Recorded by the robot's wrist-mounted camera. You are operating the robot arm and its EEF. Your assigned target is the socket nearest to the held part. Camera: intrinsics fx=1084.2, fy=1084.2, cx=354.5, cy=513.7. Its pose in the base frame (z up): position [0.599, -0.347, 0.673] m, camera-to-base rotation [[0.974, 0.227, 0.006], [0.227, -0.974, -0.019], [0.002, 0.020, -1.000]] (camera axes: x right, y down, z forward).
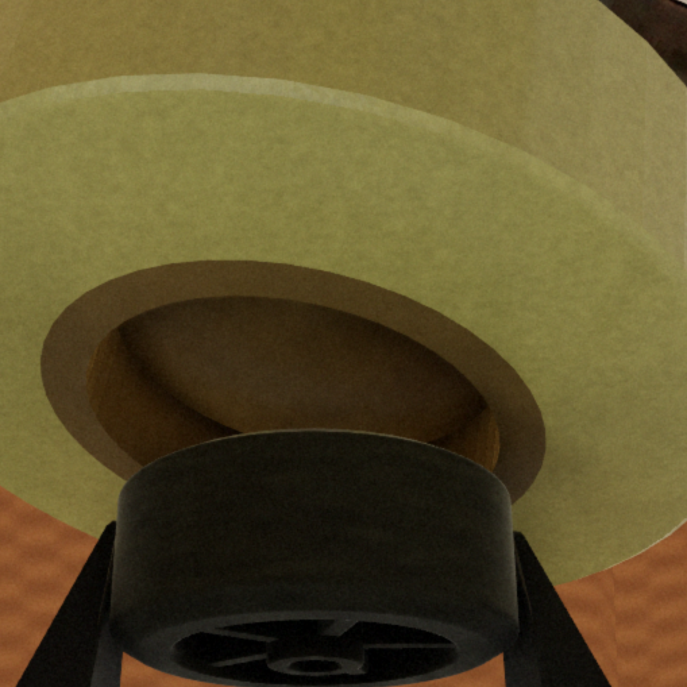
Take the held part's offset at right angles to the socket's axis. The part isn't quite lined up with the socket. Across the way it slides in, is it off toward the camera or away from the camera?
toward
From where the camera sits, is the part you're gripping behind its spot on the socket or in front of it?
In front
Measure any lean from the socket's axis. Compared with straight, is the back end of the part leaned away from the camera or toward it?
Away from the camera
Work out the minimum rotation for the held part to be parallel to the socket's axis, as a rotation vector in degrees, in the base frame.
[-7, -5, -8]
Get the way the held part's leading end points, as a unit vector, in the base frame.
[-0.22, 0.91, -0.36]
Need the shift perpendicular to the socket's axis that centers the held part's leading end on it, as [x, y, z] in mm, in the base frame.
[-3.8, -0.5, -0.4]
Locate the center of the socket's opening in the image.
[291, 430]
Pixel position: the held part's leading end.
[315, 490]
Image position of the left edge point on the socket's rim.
[86, 390]
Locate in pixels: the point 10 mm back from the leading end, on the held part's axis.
[315, 580]
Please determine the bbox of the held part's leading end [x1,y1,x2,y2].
[135, 414, 493, 546]
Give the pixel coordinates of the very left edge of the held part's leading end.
[136, 484]
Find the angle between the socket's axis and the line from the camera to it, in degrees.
59
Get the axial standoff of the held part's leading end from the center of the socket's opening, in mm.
7.1
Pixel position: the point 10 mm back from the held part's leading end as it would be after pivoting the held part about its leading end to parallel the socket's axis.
[300, 574]
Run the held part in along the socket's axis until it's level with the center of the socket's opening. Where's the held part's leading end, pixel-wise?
[326, 434]
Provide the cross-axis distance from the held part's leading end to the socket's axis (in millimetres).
3.8
